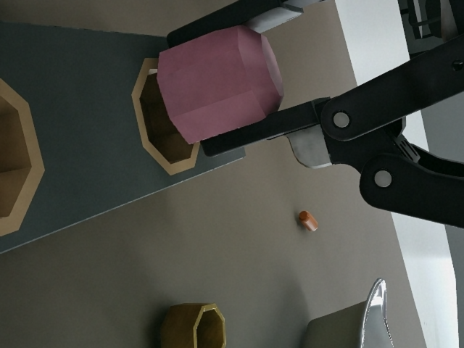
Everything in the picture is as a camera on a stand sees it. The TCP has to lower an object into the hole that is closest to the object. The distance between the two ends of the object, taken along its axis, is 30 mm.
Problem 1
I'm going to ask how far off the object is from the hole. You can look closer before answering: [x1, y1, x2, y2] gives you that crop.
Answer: [80, 0, 290, 210]
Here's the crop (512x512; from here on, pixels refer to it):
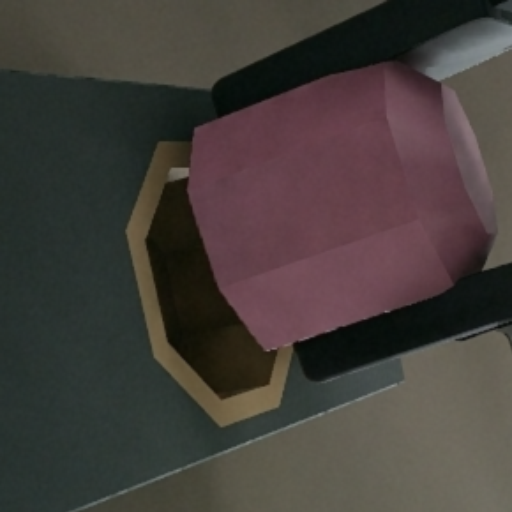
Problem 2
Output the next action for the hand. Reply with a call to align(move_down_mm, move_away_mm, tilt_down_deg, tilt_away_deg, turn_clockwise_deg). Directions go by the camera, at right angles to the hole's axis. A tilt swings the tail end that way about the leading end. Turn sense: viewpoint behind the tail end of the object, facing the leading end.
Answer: align(4.3, 1.8, 6, -11, 0)
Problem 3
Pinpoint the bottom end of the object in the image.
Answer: (245, 241)
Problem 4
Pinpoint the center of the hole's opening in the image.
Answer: (222, 281)
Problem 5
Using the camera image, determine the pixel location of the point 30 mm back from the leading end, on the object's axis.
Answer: (470, 160)
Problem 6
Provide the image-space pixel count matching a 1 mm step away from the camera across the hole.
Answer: 4.2
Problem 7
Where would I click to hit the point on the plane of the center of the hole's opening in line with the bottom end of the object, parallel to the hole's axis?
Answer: (206, 250)
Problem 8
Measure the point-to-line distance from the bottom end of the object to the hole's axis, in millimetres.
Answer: 5 mm
